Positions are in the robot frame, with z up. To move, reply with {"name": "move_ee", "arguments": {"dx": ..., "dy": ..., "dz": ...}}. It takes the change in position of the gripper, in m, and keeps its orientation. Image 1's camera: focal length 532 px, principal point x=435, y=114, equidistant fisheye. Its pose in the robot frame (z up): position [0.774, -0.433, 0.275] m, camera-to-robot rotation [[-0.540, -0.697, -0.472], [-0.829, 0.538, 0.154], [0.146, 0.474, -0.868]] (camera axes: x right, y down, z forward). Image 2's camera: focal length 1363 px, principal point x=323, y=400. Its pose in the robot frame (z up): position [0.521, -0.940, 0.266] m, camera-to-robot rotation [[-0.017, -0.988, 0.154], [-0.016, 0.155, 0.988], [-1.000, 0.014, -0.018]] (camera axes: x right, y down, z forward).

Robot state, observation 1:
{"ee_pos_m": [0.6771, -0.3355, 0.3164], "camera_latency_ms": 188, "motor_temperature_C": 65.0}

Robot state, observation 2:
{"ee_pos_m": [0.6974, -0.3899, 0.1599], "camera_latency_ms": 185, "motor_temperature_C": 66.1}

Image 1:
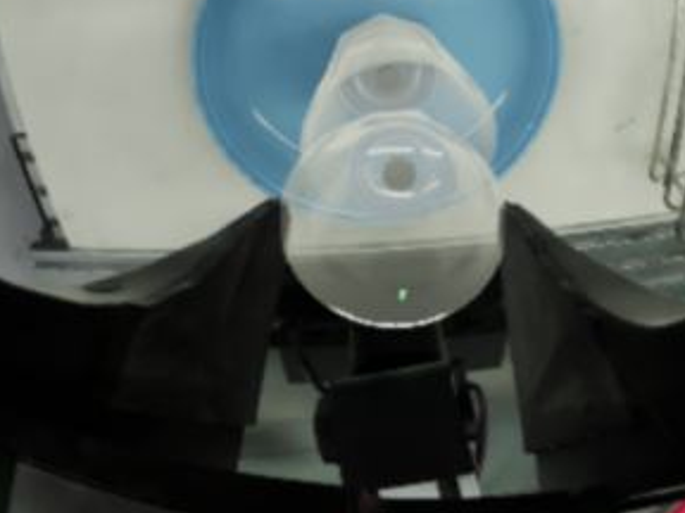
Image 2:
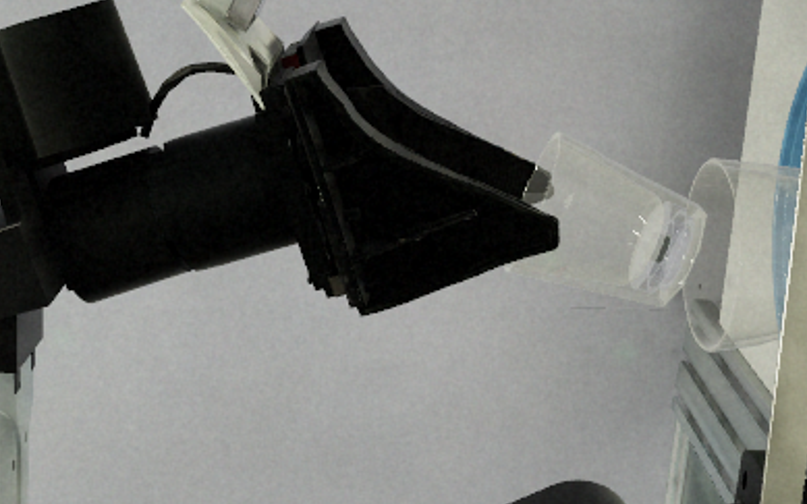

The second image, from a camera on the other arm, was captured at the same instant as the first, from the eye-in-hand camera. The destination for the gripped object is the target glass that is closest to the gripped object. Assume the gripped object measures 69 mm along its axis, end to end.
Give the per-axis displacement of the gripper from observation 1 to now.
[0.0203, -0.0544, -0.1565]

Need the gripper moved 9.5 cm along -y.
{"name": "move_ee", "arguments": {"dx": 0.0000, "dy": -0.0950, "dz": 0.0000}}
